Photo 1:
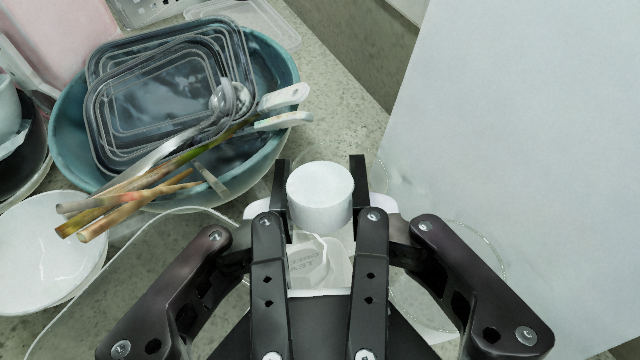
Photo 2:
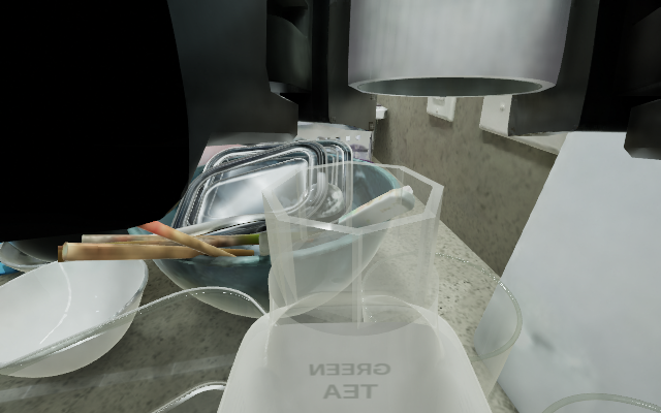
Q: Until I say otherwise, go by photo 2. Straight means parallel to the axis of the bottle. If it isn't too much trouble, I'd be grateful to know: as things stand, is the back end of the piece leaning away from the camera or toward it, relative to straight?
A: Away
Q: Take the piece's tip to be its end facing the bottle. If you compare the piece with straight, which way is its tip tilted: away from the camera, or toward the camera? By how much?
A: Toward the camera, 12 degrees
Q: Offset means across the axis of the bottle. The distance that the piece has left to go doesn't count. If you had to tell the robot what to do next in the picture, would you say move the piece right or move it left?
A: I'd say move it left.
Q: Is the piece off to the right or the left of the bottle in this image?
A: The right
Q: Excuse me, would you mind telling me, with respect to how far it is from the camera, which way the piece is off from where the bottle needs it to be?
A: Too far from the camera
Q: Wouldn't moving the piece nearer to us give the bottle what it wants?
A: Yes
